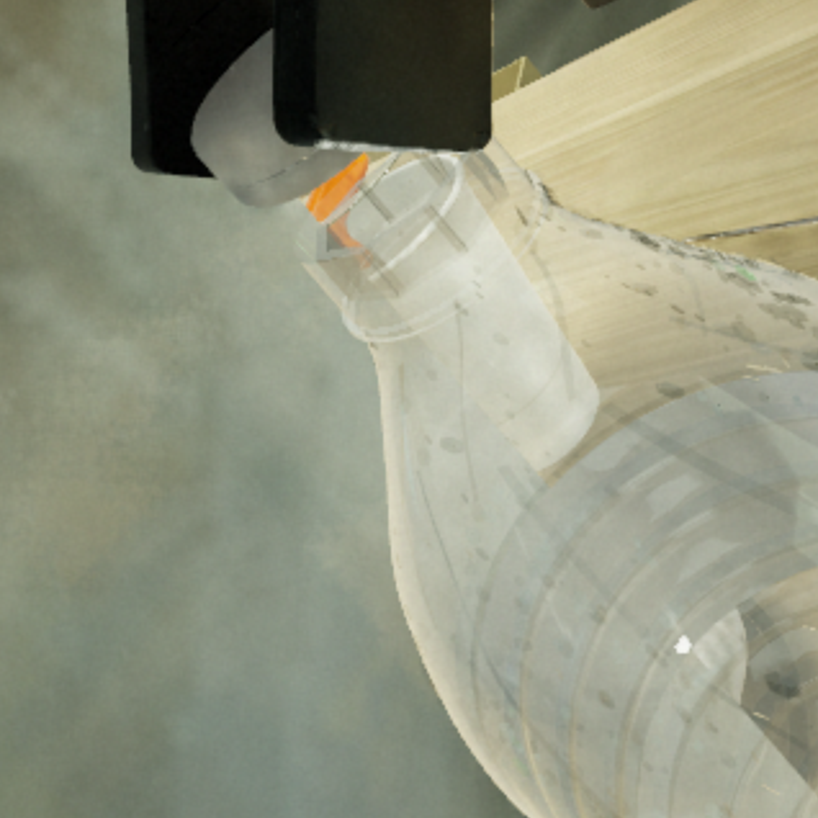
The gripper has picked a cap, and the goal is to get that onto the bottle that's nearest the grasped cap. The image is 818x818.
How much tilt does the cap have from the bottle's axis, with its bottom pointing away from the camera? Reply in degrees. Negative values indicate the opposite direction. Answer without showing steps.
9
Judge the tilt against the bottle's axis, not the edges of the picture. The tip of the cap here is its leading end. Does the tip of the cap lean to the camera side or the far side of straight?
It leans to the far side, by 9°.
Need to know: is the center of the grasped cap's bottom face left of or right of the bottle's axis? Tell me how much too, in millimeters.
0.4 mm left
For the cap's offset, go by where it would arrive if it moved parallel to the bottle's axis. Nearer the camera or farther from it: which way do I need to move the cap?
Nearer the camera.
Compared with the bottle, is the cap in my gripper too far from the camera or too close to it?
It's too far from the camera.
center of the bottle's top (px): (389, 193)
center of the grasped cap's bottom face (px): (325, 123)
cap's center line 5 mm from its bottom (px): (297, 92)
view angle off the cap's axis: 68°
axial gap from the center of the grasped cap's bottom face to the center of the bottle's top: 8.2 mm
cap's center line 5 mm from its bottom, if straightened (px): (297, 90)
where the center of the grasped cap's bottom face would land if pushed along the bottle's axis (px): (370, 176)
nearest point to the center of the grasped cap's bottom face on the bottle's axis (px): (340, 135)
